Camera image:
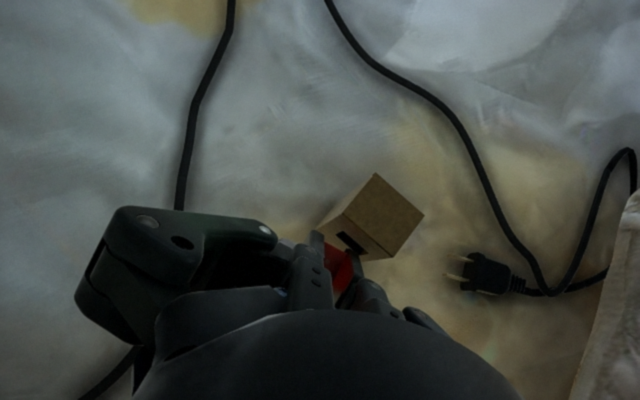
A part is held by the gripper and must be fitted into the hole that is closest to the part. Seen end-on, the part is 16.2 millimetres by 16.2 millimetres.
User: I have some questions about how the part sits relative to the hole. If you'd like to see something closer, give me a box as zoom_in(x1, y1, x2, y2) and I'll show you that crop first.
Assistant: zoom_in(290, 190, 390, 290)
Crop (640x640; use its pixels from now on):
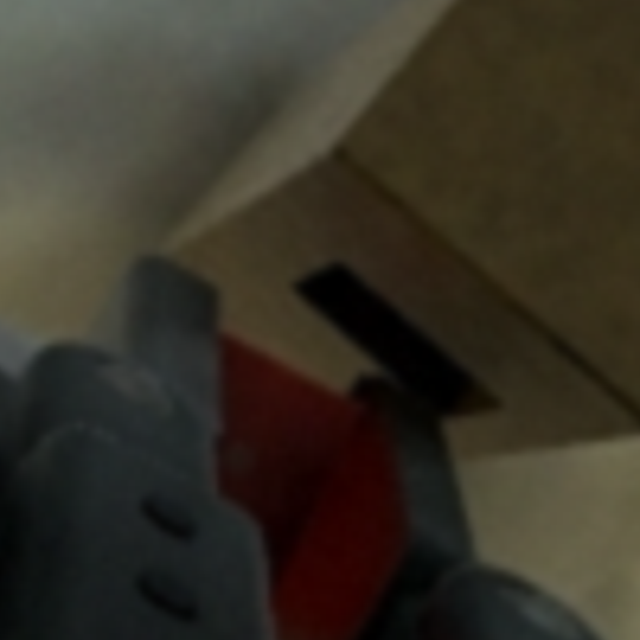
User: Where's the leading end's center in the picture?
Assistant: (262, 372)
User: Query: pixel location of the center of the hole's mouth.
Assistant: (393, 343)
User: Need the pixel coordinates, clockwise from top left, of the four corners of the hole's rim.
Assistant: (286, 285), (339, 259), (509, 407), (442, 420)
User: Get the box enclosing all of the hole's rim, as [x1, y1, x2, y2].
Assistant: [286, 259, 509, 420]
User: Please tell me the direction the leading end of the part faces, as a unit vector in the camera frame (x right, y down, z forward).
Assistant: [0.45, -0.84, 0.30]
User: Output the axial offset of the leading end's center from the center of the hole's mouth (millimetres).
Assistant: 10 mm
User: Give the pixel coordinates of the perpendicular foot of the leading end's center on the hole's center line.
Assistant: (317, 438)
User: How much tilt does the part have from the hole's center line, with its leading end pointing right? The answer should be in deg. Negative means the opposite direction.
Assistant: -12
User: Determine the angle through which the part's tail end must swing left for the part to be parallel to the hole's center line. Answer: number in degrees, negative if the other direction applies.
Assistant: 12
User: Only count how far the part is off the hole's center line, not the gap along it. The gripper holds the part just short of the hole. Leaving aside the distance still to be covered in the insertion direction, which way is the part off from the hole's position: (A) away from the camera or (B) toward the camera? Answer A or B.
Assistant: B
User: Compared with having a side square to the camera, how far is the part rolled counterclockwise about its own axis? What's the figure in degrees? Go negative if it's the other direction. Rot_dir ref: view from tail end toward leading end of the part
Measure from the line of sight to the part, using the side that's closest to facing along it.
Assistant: -9
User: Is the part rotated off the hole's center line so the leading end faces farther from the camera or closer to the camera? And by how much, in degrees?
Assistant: 0°
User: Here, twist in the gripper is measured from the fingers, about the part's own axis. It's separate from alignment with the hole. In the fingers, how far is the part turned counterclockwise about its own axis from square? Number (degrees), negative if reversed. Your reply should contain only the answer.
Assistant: 1
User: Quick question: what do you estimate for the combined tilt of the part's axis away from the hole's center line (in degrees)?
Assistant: 12°
